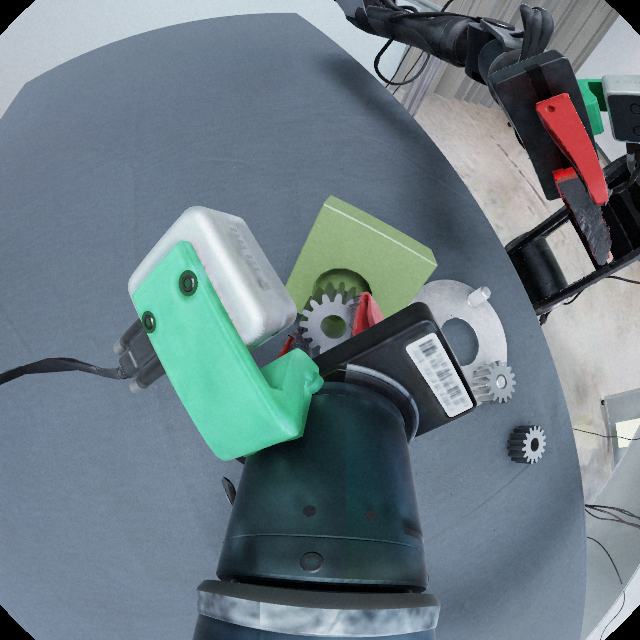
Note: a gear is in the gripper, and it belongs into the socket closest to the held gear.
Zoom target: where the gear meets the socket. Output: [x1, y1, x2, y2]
[280, 250, 390, 360]
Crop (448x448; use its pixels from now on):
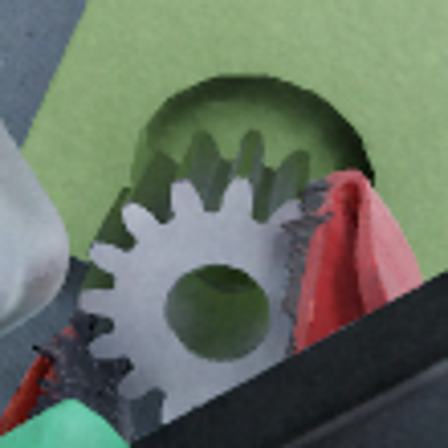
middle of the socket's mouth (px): [251, 186]
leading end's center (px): [233, 250]
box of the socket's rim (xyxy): [131, 75, 375, 287]
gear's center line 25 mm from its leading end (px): [218, 312]
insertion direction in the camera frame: [0.19, -0.57, 0.80]
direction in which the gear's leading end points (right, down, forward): [0.15, -0.39, 0.91]
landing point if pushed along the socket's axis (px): [246, 199]
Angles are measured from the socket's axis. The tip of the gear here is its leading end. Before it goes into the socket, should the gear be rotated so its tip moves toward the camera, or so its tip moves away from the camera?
It should be rotated so its tip moves toward the camera.
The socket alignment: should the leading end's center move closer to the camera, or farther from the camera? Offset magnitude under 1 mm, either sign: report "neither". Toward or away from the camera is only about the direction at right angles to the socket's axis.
closer
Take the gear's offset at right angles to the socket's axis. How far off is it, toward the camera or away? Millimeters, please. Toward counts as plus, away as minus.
-3 mm
